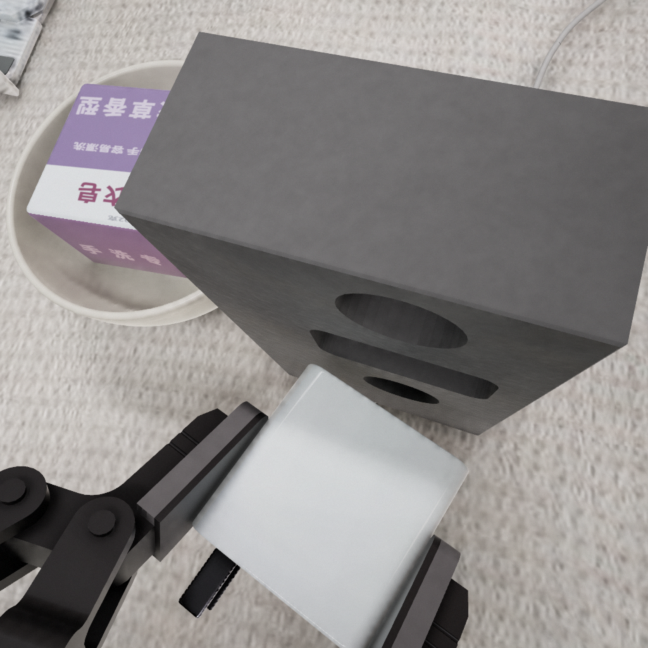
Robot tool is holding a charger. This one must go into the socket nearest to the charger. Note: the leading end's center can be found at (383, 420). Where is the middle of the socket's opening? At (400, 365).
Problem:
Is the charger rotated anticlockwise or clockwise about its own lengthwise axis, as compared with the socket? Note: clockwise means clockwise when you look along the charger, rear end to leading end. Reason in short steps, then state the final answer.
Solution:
Across its leading end, its midline runs from (310, 371) to (462, 474)
Matched to the socket, that would run from (311, 373) to (463, 473)
So it's rolled about 4° clockwise
Answer: Clockwise

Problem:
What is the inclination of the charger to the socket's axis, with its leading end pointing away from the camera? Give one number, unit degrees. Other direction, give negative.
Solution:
7

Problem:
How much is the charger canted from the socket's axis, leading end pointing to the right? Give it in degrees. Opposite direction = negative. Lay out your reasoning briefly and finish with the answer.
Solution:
Leading end at (383, 420)
50 mm back along its center line: (273, 588)
If it were straight, that would be at (324, 612)
The difference has a component of 54.6 px to the left
At about 4.06 px/mm, that's 54.6 / 4.06 = 13.4 mm
Its rear end leans asin(13.4 / 50) = 16° that way, so its leading end points to the right
Answer: 16

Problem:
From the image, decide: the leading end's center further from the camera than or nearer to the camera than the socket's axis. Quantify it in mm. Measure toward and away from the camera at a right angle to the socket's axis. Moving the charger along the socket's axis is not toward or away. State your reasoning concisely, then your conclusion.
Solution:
Leading end at (383, 420), socket at (400, 365)
Gap along the axis ≈ 15.1 mm
Pushed straight in, it lands at (399, 369)
Its miss has a component of 3.4 px further from the camera
Scale that way ≈ 0.72 px/mm
Offset = 3.4 / 0.72 = 4.7 mm
Answer: Further, 4.7 mm

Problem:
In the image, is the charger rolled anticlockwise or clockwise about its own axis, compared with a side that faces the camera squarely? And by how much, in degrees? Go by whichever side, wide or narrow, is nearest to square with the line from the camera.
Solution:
Anticlockwise, 2°
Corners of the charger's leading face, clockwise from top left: (308, 357), (474, 468), (452, 478), (312, 383)
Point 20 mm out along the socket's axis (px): (377, 437)
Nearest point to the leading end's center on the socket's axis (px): (383, 419)
